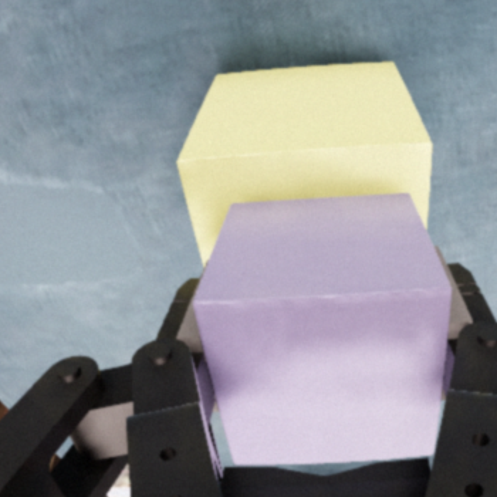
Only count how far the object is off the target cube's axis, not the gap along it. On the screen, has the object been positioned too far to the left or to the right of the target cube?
It has been positioned too far to the right.
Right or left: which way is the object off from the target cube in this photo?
It's off to the right.
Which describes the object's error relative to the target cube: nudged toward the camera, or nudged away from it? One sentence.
It's nudged away from the camera.
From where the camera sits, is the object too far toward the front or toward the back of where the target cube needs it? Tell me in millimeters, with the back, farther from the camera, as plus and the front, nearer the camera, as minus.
+3.0 mm
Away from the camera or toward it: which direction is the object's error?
Away from the camera.
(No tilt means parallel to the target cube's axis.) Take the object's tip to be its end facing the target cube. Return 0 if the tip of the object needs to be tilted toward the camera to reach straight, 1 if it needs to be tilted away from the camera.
0
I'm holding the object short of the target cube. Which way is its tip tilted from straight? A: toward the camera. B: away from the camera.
B
